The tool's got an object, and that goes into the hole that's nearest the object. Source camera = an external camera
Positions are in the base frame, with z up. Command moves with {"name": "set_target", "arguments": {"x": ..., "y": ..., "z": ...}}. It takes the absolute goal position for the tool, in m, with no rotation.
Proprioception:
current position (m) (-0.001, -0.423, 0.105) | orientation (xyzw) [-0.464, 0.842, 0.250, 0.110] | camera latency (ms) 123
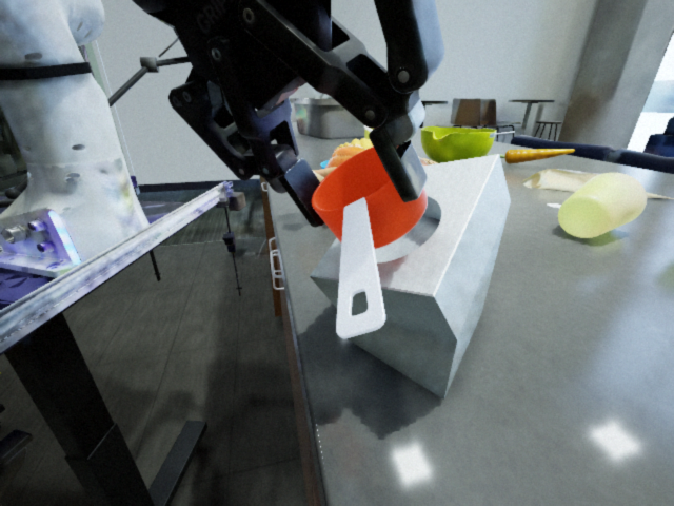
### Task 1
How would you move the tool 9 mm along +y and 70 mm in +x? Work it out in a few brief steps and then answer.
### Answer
Now at (-0.001, -0.423, 0.105)
Move by (0.070, 0.009, 0.000)
x: -0.001 + 0.070 = 0.069
y: -0.423 + 0.009 = -0.414
z: 0.105 + 0.000 = 0.105
So: {"name": "set_target", "arguments": {"x": 0.069, "y": -0.414, "z": 0.105}}
